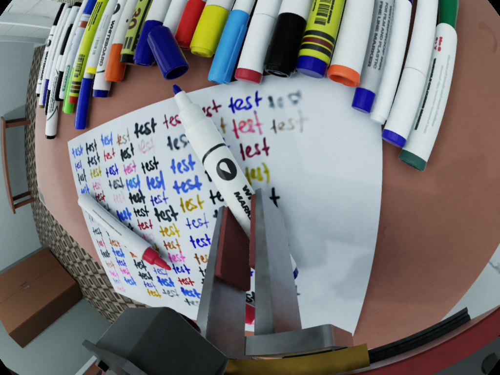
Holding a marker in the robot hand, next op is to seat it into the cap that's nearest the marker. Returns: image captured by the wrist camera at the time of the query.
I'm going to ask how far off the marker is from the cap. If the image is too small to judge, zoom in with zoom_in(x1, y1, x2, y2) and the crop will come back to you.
zoom_in(120, 50, 230, 160)
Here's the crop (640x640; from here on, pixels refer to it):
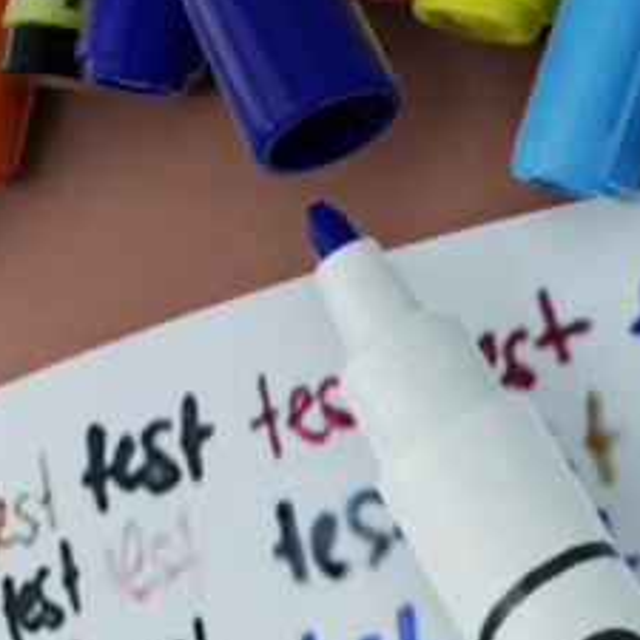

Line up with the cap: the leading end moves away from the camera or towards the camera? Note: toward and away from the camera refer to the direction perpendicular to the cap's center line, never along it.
Away

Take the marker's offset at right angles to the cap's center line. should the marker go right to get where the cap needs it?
yes

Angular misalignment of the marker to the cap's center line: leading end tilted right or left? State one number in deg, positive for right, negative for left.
-4

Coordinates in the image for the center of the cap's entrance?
x=331, y=133

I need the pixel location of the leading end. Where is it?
x=312, y=200

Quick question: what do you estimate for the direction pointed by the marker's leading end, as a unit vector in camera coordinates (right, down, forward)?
[-0.49, -0.84, -0.23]

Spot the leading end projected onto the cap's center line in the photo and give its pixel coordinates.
x=366, y=206

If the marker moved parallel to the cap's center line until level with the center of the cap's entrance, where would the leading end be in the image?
x=275, y=122

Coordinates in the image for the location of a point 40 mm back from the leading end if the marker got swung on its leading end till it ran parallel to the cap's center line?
x=498, y=575

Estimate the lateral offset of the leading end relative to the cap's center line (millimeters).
9.5 mm
